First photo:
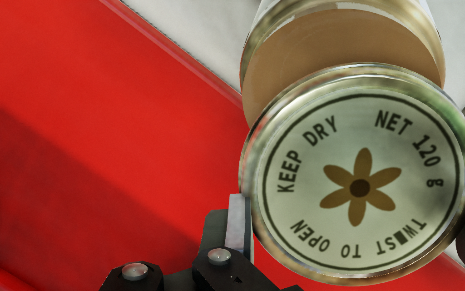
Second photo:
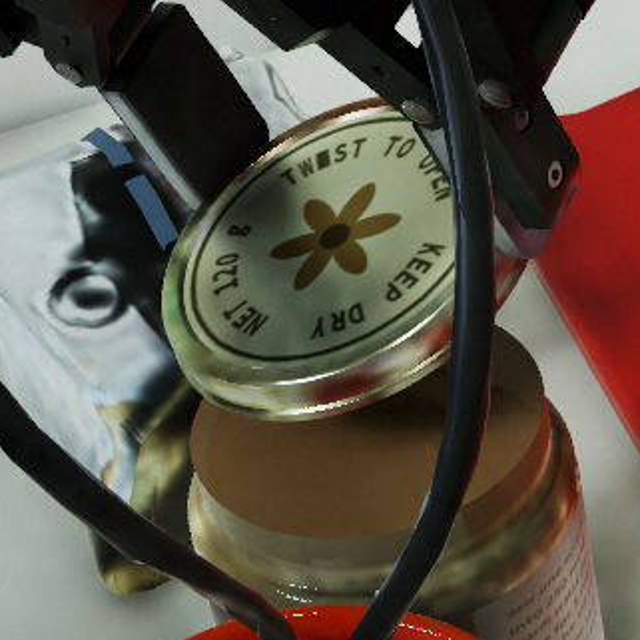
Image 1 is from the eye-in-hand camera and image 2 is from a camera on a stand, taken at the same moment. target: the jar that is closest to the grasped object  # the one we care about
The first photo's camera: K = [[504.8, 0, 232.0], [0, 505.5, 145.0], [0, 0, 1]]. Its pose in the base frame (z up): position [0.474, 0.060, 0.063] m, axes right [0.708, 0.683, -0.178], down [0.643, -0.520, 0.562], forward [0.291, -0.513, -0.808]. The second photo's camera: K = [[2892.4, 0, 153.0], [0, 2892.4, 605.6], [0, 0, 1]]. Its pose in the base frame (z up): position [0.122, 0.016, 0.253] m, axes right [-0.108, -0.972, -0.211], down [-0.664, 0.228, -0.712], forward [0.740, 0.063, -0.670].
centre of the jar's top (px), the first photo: (337, 103)
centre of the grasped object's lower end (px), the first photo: (354, 176)
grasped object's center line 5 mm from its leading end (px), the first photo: (357, 183)
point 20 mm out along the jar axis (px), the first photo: (337, 135)
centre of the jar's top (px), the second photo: (365, 416)
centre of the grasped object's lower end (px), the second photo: (353, 266)
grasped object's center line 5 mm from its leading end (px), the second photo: (342, 247)
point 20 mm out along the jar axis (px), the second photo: (347, 333)
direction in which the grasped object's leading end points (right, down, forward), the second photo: [0.46, 0.58, 0.67]
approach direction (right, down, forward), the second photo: [0.21, 0.71, 0.67]
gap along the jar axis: 24 mm
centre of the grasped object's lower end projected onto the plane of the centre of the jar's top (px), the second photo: (374, 367)
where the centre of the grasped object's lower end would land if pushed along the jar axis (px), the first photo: (353, 135)

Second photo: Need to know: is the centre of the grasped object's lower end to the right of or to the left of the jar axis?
right

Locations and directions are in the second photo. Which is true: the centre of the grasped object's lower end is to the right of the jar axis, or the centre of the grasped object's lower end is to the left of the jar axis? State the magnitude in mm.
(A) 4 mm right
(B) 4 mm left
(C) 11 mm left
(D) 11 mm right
A

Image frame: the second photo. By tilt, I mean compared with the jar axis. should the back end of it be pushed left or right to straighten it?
right

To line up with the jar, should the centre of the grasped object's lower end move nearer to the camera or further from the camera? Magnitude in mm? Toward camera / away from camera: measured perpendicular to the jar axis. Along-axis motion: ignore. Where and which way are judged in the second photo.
nearer, 14 mm

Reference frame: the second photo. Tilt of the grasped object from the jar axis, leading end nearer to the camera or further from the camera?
further

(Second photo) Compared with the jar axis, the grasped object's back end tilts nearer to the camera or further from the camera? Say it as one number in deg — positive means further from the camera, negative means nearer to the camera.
-4.1
